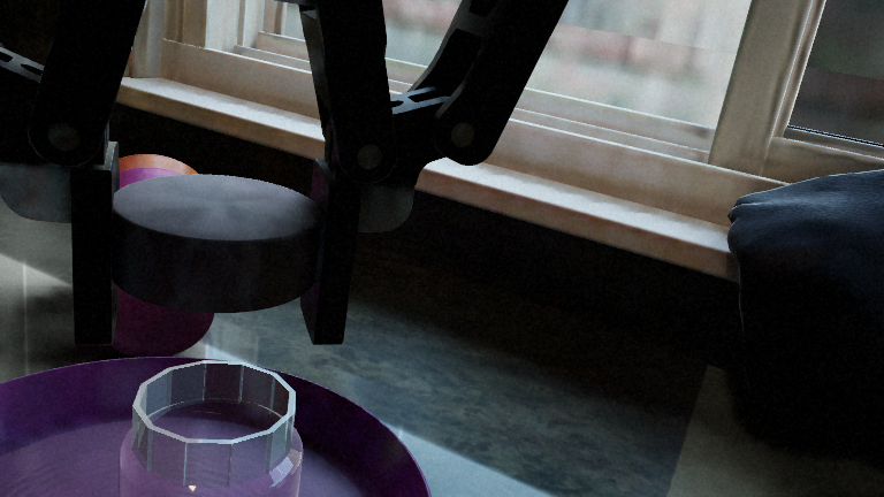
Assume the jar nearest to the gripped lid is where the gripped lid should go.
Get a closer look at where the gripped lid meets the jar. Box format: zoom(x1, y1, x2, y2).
zoom(0, 97, 400, 497)
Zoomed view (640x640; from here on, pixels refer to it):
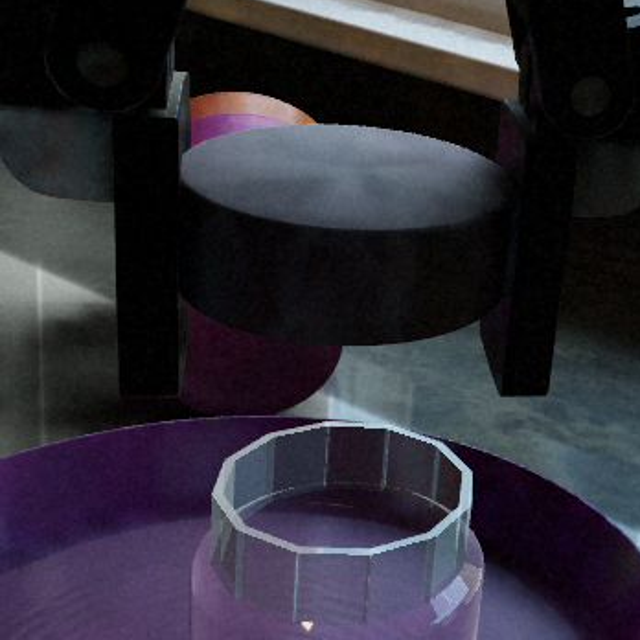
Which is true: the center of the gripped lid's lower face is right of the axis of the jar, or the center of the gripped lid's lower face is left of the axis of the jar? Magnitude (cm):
left, 0.2 cm
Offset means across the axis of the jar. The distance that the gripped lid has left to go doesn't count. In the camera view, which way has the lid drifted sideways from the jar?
To the left
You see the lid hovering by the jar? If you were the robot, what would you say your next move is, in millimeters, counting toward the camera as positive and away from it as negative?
-3 mm
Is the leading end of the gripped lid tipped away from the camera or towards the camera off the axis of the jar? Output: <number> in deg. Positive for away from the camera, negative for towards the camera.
1.4
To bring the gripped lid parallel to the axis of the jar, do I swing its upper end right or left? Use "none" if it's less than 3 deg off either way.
none
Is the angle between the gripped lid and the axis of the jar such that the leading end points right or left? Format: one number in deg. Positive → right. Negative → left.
0.6
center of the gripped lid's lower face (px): (345, 275)
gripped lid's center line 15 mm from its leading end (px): (350, 171)
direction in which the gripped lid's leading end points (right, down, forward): [-0.15, 0.92, 0.35]
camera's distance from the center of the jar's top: 18.8 cm
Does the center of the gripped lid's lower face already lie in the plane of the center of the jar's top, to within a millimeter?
no
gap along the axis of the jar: 3.4 cm
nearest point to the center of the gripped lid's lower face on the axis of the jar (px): (362, 269)
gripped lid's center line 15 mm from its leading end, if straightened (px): (352, 170)
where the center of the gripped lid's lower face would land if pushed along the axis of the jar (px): (332, 492)
